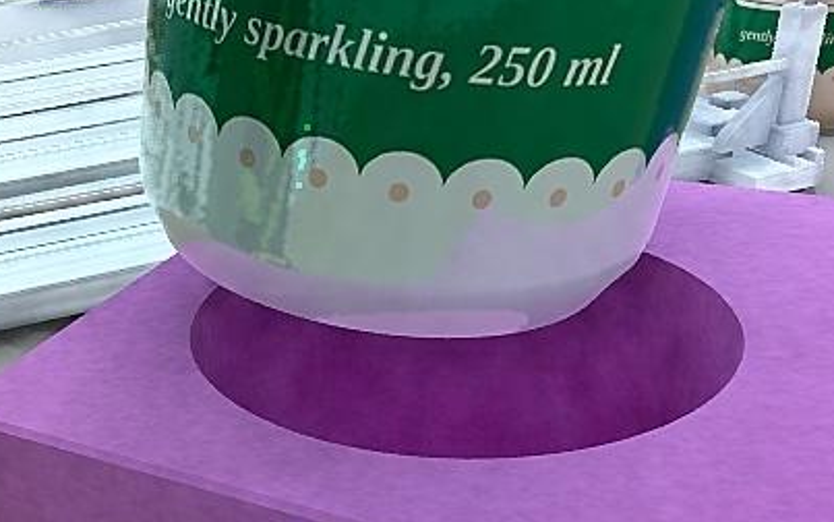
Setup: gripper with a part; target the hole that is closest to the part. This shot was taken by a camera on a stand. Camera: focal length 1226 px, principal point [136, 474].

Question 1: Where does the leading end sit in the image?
[379, 237]

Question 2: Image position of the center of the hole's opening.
[453, 320]

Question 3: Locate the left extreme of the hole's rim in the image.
[192, 320]

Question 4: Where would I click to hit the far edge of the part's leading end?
[387, 161]

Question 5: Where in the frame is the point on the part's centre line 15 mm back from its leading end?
[405, 98]

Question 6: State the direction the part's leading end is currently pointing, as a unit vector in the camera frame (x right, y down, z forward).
[-0.06, 0.82, 0.57]

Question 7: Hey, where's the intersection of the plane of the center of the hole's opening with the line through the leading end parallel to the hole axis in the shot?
[378, 296]

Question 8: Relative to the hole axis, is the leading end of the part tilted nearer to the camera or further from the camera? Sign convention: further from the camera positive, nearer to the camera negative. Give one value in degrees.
1.1

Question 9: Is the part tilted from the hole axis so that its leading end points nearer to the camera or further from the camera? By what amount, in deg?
1.1 degrees further

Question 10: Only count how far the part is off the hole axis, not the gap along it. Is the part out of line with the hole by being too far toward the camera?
No

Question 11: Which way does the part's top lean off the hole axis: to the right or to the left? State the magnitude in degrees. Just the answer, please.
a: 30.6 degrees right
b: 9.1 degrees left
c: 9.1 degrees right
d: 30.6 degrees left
c
